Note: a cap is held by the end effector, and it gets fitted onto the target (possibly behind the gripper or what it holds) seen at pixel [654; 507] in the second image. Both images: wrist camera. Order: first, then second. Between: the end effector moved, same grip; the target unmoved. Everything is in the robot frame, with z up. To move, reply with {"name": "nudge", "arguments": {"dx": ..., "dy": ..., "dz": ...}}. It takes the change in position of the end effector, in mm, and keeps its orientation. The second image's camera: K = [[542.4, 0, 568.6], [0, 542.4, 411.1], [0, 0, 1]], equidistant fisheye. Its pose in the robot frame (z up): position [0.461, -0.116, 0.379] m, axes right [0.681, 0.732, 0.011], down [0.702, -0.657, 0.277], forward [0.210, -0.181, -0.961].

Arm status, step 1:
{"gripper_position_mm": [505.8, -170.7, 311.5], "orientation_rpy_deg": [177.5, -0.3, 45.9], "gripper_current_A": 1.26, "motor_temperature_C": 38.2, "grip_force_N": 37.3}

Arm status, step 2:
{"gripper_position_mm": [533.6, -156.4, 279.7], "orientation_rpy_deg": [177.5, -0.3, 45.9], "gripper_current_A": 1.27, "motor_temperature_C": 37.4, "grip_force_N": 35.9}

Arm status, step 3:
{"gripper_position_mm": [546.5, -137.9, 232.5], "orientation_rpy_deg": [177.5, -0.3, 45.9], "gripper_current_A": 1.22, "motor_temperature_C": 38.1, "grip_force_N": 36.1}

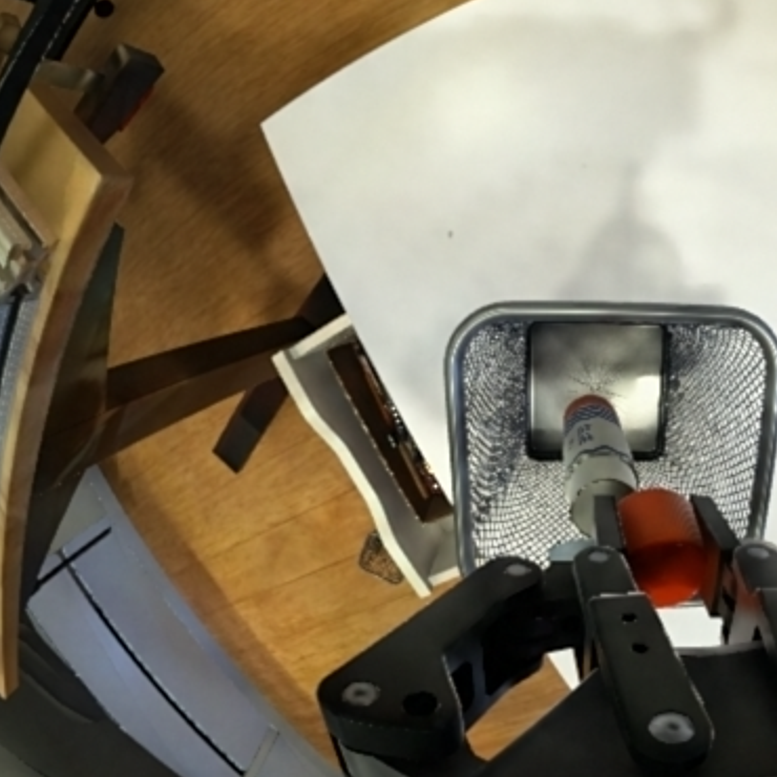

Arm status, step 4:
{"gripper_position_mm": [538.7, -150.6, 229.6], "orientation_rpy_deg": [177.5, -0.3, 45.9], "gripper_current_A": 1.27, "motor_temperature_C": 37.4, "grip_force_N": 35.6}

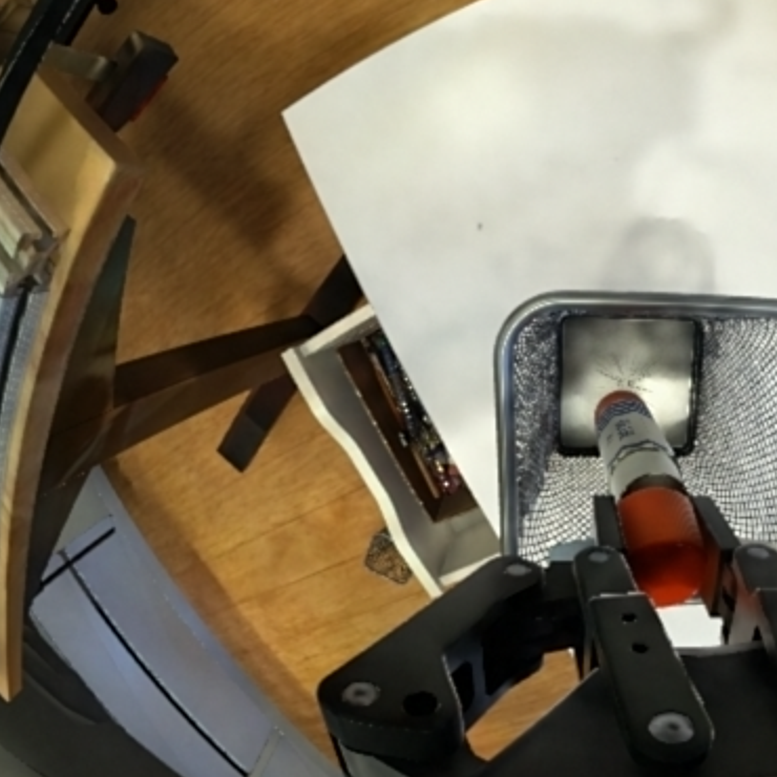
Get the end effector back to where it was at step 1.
{"name": "nudge", "arguments": {"dx": -32.9, "dy": -20.1, "dz": 81.9}}
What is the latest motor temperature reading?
37.4 C
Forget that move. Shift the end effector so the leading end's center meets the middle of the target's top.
{"name": "nudge", "arguments": {"dx": -1.9, "dy": 3.2, "dz": -4.1}}
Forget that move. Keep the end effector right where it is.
{"name": "nudge", "arguments": {"dx": 0.0, "dy": 0.0, "dz": 0.0}}
